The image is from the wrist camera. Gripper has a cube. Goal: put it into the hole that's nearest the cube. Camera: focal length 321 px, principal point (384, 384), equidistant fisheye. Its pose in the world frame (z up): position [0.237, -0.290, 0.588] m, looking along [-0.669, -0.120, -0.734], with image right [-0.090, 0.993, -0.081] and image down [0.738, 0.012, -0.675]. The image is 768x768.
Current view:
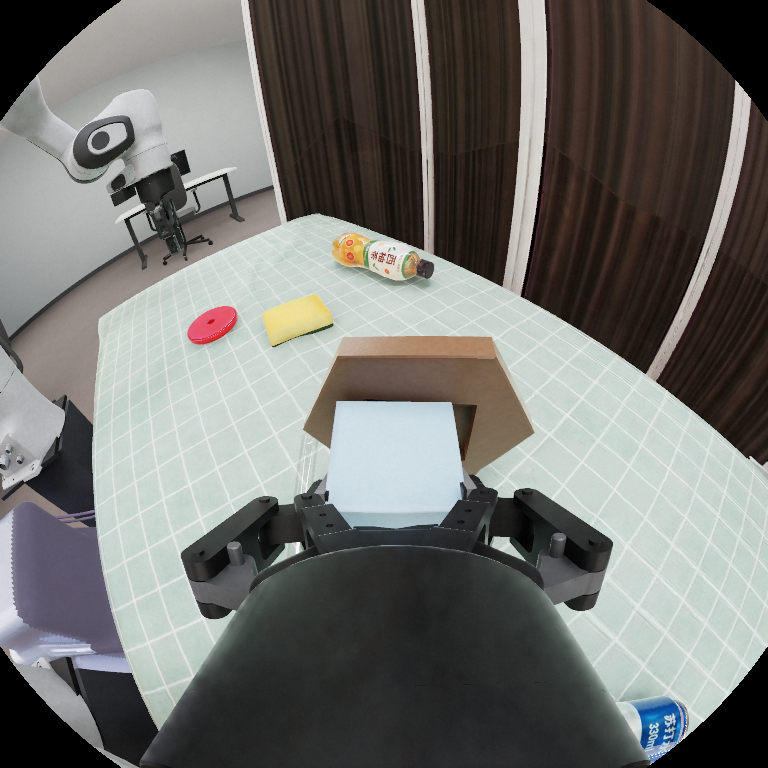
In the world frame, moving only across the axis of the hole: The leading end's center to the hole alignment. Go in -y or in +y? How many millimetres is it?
+y, 15.6 mm
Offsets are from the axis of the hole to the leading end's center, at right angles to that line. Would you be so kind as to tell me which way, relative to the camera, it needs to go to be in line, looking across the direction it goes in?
Away from the camera
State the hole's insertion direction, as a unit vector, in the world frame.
[-1.00, 0.00, 0.00]
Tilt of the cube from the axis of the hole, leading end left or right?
Left
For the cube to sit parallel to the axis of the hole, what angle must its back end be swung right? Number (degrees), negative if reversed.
-5
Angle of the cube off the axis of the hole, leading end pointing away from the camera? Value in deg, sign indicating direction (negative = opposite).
+3
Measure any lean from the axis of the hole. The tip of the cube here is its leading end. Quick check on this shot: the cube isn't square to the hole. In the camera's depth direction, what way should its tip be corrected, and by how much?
Toward the camera, 3°
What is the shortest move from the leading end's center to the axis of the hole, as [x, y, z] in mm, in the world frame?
[0.0, 15.6, -4.4]
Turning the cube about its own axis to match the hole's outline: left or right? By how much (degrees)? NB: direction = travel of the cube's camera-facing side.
Left, 1°
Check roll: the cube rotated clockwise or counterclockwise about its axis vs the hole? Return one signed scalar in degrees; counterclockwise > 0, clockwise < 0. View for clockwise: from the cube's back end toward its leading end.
-1
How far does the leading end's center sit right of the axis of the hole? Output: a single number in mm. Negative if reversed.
-15.8
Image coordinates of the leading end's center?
(393, 435)
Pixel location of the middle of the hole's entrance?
(417, 434)
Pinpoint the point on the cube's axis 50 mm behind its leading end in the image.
(394, 505)
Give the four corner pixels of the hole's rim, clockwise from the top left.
(356, 399), (478, 400), (464, 460), (371, 459)
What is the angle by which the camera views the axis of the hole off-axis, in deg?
57°
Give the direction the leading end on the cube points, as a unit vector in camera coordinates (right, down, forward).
[0.01, -0.71, 0.71]
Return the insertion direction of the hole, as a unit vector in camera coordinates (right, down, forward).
[0.09, -0.74, 0.67]
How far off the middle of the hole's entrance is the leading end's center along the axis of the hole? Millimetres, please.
4.1 mm
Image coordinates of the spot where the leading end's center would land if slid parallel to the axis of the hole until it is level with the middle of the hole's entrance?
(394, 430)
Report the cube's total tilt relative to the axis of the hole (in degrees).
5°
